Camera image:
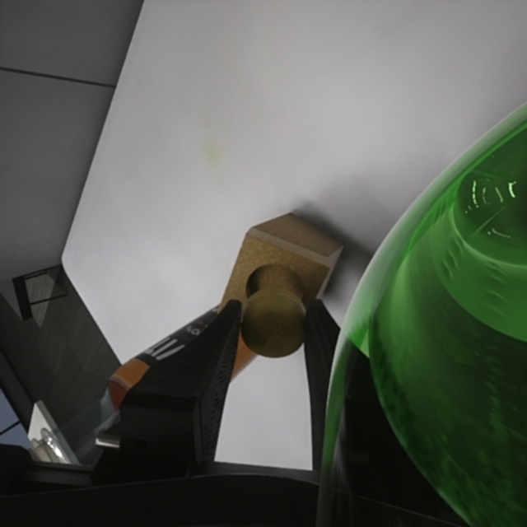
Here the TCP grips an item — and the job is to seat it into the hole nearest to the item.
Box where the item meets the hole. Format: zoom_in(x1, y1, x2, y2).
zoom_in(220, 250, 340, 370)
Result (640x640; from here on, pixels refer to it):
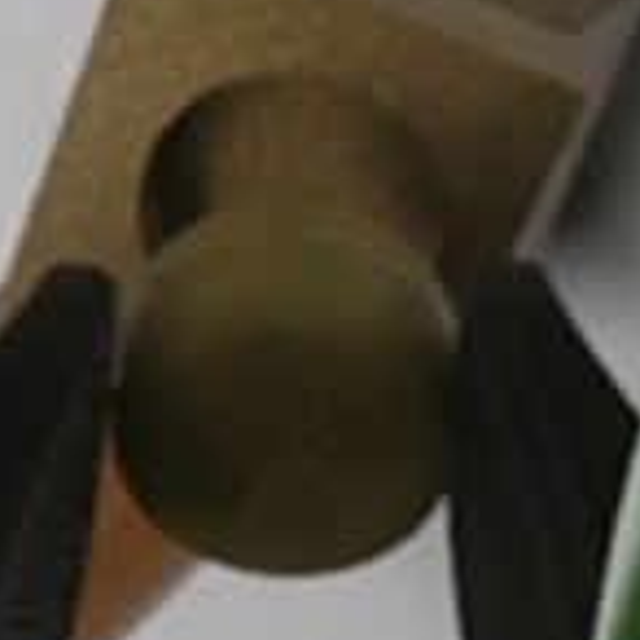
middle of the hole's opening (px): (289, 217)
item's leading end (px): (289, 338)
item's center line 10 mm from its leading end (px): (285, 408)
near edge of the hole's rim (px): (315, 72)
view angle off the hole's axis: 24°
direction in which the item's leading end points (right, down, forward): [0.07, -0.47, 0.88]
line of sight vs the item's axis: 38°
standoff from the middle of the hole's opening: 28 mm
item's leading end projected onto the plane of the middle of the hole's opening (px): (308, 219)
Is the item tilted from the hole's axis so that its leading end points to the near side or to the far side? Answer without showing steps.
near side
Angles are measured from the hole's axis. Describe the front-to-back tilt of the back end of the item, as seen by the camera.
Leaning away from the camera
